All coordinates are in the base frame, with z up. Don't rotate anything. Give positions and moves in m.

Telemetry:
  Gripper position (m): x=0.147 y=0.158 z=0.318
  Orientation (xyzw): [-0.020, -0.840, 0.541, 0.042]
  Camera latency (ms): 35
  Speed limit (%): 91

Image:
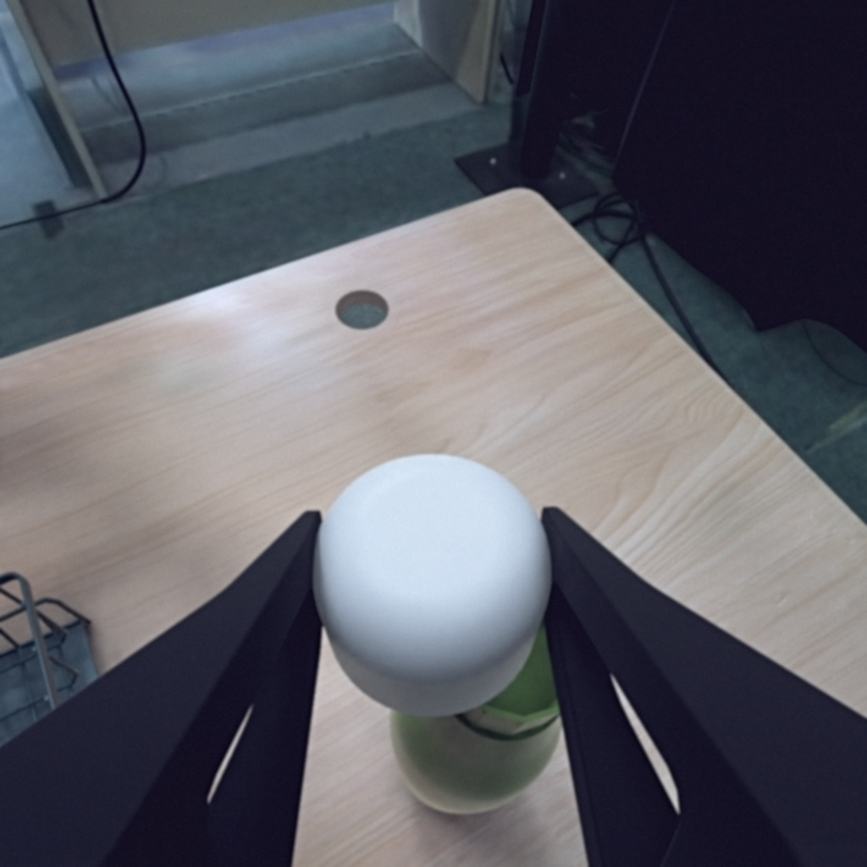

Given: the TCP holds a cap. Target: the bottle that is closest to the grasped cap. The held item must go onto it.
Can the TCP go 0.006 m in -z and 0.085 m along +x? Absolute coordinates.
x=0.232 y=0.158 z=0.312
